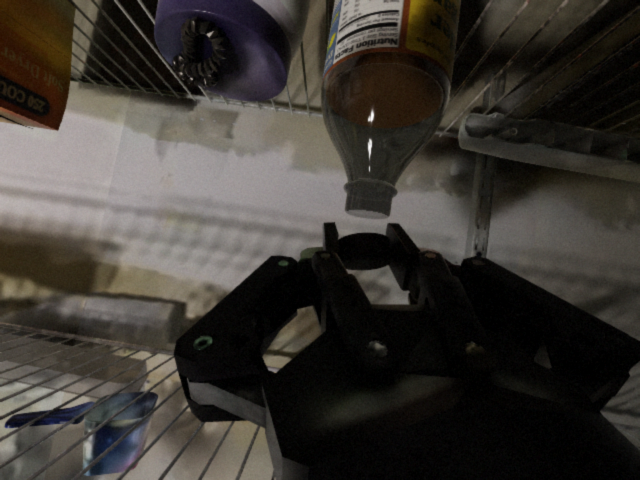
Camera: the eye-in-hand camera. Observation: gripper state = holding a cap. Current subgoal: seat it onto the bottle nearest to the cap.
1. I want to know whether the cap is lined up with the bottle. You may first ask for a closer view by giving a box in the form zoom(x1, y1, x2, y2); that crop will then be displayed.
zoom(310, 180, 410, 280)
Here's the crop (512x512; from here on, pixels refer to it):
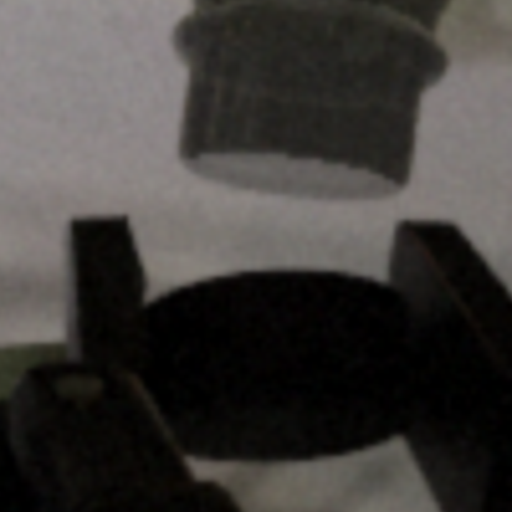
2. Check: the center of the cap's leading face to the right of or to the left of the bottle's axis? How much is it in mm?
0 mm
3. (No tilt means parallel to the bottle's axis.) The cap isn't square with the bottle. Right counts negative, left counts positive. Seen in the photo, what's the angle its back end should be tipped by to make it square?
12°
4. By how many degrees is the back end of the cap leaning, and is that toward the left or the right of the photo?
12°, toward the right.
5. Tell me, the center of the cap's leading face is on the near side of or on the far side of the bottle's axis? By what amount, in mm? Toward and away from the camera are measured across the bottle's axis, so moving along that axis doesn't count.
Unclear from this view: somewhere between 5 mm to the far side and 17 mm to the far side. I'd look again from closer, or from another side.
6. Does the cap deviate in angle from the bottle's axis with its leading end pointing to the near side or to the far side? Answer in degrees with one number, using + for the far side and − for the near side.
15
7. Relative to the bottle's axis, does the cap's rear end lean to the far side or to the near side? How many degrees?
15 degrees to the near side
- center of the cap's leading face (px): x=270, y=319
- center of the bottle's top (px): x=288, y=179
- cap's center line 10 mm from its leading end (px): x=276, y=406
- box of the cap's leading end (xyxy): [133, 267, 408, 363]
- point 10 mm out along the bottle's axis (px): x=274, y=271
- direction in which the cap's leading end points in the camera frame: [-0.01, -0.93, 0.36]
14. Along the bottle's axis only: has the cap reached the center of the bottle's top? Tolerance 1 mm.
no
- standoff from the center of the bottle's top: 14 mm
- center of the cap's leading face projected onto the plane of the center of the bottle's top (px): x=289, y=192
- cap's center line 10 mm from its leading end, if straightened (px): x=256, y=409
